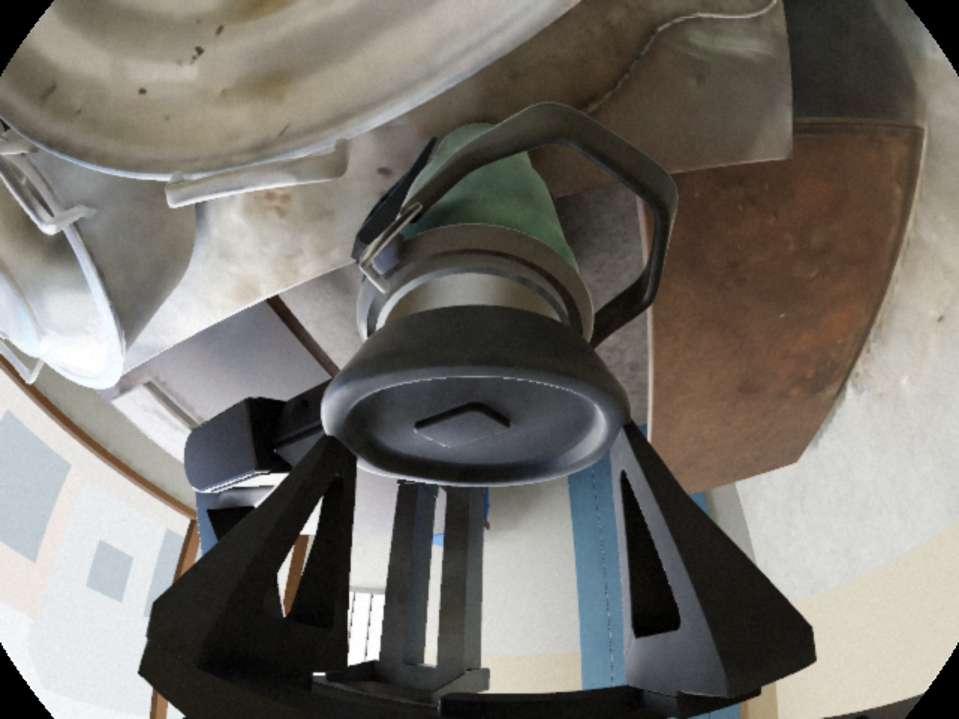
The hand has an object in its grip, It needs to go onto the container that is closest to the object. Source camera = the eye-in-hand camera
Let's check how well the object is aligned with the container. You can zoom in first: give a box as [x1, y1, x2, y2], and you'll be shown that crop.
[220, 90, 650, 520]
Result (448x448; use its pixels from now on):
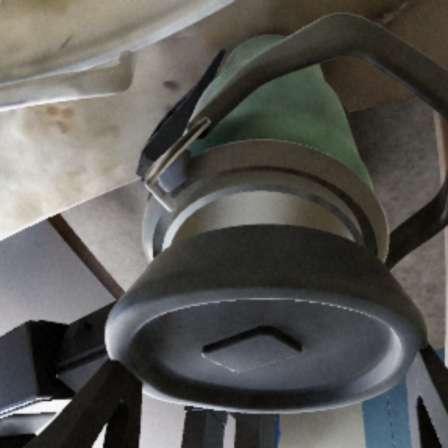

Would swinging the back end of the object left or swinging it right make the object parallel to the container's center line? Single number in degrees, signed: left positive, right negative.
1.2

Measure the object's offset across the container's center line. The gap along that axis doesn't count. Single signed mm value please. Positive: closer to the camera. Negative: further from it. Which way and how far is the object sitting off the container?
3.8

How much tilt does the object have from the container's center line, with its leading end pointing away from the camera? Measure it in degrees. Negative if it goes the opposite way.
-8.6

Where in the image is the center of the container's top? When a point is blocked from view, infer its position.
[263, 271]

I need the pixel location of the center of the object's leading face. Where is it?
[261, 310]

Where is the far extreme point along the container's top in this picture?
[260, 332]

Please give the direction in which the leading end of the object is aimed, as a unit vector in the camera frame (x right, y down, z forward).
[0.01, -0.82, 0.57]

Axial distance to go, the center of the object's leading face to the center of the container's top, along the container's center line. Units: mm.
19.6 mm

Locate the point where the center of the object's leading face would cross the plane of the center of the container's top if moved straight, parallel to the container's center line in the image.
[263, 263]

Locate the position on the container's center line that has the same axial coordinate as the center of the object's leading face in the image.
[261, 318]

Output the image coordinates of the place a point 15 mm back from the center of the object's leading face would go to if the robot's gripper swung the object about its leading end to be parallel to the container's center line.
[259, 353]
